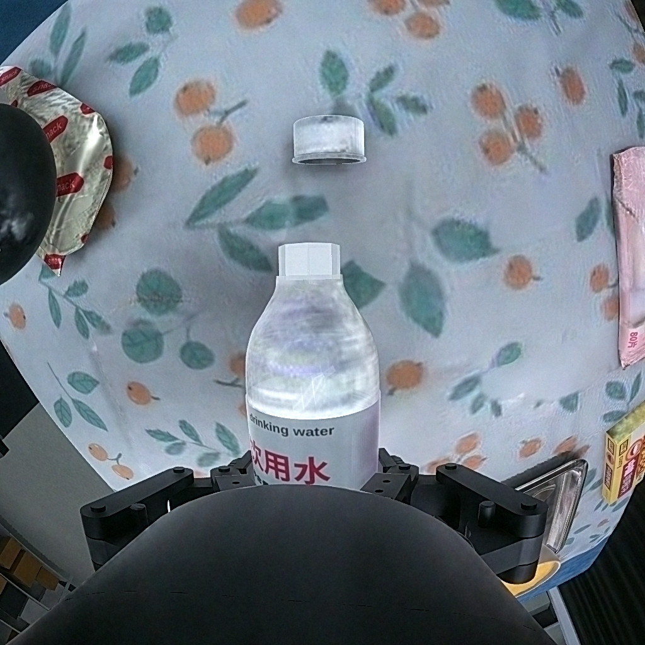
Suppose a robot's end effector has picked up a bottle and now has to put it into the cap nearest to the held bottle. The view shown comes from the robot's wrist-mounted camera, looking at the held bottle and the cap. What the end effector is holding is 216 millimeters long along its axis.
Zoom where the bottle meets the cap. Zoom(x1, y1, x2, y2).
zoom(90, 90, 450, 450)
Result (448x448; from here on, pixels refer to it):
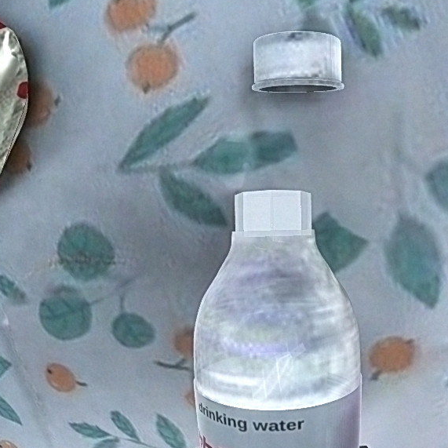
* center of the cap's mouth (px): (298, 88)
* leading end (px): (272, 193)
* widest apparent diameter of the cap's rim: 77 px
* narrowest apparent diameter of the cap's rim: 7 px
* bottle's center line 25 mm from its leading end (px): (274, 267)
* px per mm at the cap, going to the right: 2.9
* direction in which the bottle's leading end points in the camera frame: [-0.02, -0.99, -0.14]
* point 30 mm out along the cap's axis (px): (299, 172)
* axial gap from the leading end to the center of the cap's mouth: 36 mm
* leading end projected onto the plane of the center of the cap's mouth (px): (269, 86)
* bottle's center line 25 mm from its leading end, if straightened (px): (274, 264)

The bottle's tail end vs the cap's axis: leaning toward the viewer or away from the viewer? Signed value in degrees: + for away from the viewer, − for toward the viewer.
-14

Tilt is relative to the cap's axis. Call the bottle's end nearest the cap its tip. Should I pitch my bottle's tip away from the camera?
No.

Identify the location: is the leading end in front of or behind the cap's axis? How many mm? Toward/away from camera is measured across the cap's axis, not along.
Hard to tell from this view: probably between 22 mm in front and 6 mm in front. A closer look or another angle would help.
